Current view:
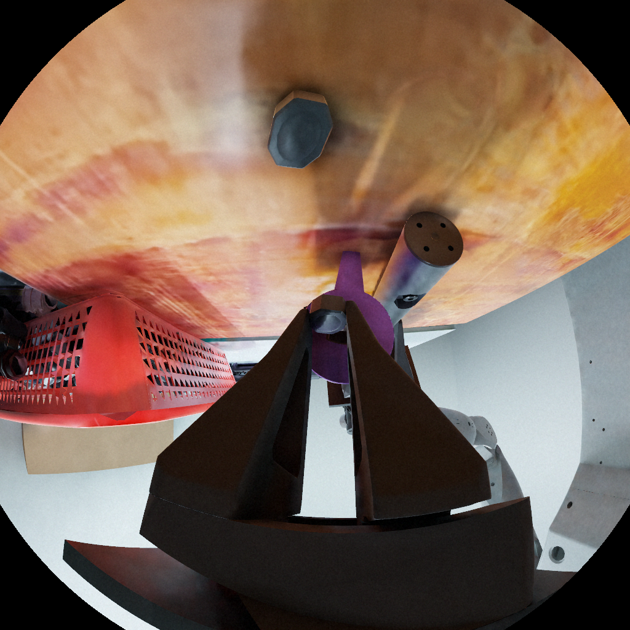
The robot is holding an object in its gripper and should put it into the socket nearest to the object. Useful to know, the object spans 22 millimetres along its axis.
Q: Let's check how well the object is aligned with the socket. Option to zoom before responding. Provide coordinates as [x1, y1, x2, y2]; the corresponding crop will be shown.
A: [280, 270, 410, 400]
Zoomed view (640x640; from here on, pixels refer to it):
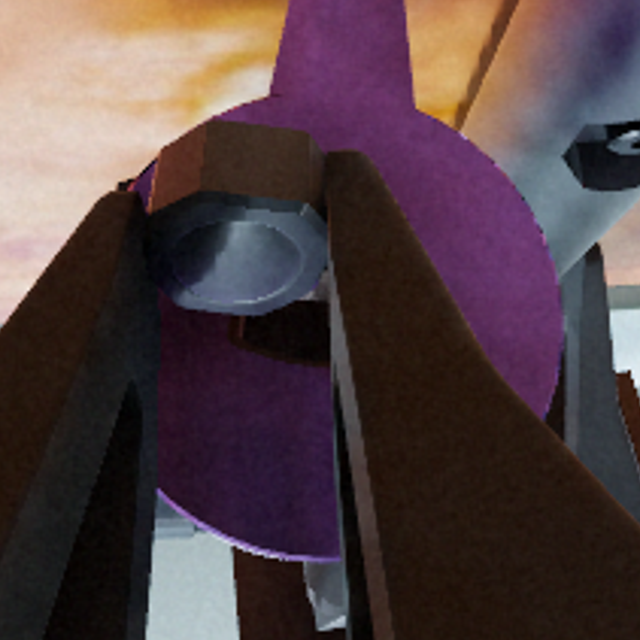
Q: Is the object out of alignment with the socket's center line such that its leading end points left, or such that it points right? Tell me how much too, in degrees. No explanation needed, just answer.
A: left, 8°
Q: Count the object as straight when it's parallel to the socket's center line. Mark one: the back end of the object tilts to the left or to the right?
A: right
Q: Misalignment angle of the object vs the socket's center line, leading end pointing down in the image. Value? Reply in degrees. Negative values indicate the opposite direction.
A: +10
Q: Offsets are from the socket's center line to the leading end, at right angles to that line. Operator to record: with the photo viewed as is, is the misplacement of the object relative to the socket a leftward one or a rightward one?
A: Leftward
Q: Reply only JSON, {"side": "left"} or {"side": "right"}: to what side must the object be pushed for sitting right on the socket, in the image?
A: {"side": "right"}
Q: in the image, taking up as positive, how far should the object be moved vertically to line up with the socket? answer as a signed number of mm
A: -2.6 mm
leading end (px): (221, 280)
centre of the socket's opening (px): (327, 316)
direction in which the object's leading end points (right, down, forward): [-0.08, 0.42, 0.90]
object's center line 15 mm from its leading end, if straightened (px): (217, 237)
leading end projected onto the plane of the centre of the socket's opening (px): (222, 289)
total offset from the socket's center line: 9.8 mm
